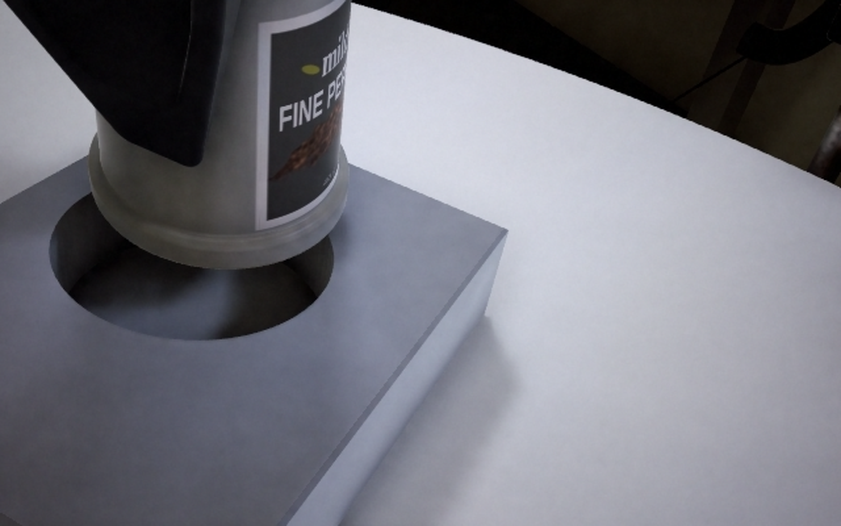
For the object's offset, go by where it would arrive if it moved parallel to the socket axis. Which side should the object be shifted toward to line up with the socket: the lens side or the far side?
the lens side
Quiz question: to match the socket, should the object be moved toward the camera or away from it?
Toward it
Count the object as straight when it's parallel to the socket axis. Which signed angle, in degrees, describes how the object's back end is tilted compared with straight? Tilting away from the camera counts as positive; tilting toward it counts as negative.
-8°
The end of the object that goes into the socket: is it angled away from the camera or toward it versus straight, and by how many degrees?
Away from the camera, 8°
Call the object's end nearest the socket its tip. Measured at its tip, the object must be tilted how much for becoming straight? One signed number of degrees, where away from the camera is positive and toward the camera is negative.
-8°
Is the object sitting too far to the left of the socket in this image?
No
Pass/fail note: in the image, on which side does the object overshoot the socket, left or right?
Right
